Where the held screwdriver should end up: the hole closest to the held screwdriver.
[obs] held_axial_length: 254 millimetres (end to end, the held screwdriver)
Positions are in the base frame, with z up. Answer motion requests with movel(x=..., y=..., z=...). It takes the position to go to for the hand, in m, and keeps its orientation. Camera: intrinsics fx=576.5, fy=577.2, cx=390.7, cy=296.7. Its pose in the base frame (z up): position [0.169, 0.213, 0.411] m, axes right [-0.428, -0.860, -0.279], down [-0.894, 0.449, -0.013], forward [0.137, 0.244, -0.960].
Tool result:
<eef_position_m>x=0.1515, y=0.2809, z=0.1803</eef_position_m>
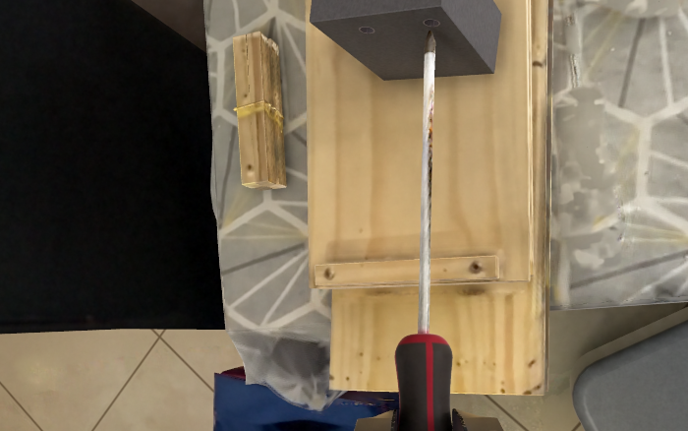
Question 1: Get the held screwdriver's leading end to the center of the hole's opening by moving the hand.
movel(x=0.1529, y=0.2786, z=0.1838)
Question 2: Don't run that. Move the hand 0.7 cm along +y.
movel(x=0.1515, y=0.2879, z=0.1803)
